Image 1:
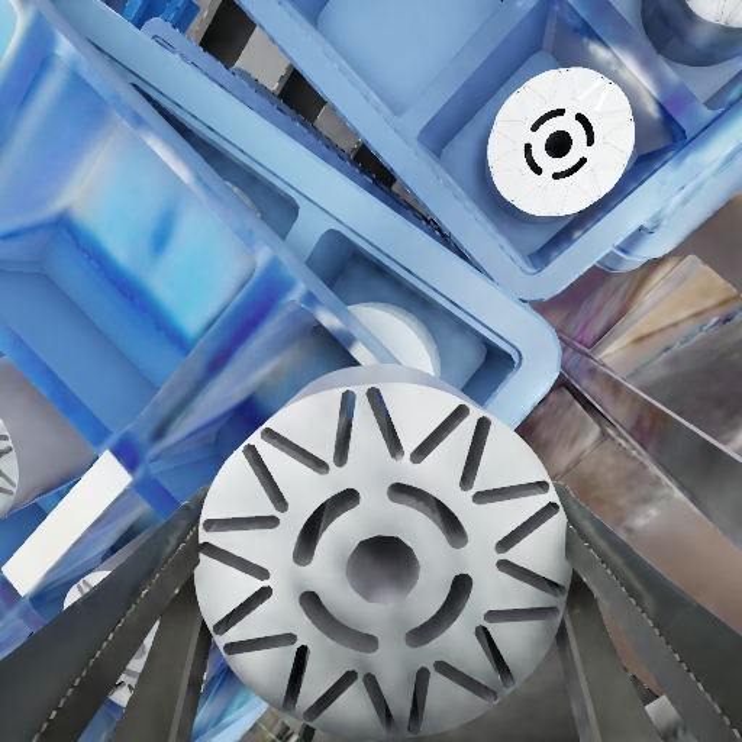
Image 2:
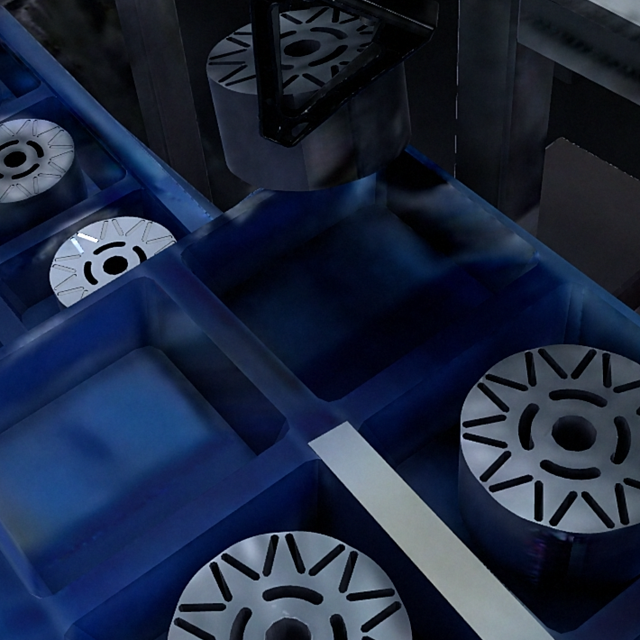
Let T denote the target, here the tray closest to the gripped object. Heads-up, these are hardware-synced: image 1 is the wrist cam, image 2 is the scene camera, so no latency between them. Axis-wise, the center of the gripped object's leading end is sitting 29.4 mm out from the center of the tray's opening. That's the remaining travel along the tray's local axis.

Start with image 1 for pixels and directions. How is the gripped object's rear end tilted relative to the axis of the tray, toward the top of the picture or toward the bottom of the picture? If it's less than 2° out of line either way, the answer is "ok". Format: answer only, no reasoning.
Up

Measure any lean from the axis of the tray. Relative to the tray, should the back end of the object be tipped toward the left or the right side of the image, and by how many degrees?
Toward the left side, 13 degrees

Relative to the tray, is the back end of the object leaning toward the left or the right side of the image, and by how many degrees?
Toward the right side, 13 degrees

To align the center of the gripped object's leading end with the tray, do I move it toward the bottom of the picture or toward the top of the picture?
Down

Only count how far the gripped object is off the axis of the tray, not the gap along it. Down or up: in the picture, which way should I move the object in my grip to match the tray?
down
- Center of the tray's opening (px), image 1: (307,486)
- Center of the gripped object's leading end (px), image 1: (379,490)
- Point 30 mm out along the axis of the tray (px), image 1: (272,530)
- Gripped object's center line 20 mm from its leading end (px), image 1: (380,522)
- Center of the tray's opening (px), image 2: (355,256)
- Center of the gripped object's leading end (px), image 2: (317,141)
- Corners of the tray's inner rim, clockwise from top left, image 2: (173,254), (378,130), (548,258), (327,408)
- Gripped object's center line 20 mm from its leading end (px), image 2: (310,96)
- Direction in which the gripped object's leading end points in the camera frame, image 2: [0.19, 0.80, 0.57]
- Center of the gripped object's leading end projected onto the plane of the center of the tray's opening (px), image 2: (322,193)
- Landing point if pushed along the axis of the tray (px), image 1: (396,452)

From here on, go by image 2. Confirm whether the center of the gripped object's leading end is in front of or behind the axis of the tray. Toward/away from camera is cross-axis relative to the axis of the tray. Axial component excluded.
Behind

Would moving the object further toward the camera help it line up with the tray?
Yes
